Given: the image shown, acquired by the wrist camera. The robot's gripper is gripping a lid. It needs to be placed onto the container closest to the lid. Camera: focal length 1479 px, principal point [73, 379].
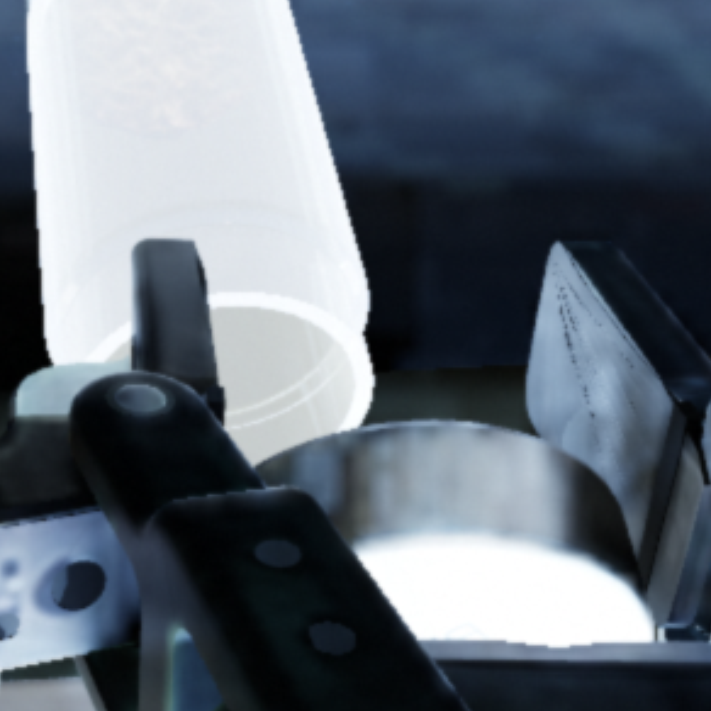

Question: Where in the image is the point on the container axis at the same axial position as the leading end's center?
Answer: [260, 648]
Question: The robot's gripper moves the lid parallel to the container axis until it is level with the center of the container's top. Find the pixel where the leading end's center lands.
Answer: [336, 311]
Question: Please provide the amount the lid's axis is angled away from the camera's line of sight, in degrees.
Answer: 55.6°
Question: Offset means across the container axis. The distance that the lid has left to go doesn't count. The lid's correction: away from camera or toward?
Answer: Away from the camera.
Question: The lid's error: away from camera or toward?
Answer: Toward the camera.
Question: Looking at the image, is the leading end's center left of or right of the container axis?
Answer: right
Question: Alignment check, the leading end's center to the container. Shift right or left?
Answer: left
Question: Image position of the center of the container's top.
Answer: [220, 403]
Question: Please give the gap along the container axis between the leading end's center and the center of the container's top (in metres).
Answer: 0.0360 m
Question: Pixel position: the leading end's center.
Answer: [398, 558]
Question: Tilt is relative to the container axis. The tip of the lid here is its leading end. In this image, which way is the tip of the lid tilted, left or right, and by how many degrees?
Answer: Right, 4.3 degrees
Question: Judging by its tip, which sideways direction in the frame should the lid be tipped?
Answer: Left
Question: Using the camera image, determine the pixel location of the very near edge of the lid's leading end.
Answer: [379, 421]
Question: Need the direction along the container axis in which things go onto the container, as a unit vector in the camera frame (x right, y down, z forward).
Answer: [-0.05, -0.73, 0.69]
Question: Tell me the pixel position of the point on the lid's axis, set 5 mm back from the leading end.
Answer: [404, 599]
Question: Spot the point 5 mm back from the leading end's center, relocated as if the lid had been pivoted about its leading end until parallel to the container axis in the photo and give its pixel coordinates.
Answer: [408, 599]
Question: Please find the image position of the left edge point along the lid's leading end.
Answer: [184, 583]
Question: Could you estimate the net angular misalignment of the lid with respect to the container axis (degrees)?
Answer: 4.3°
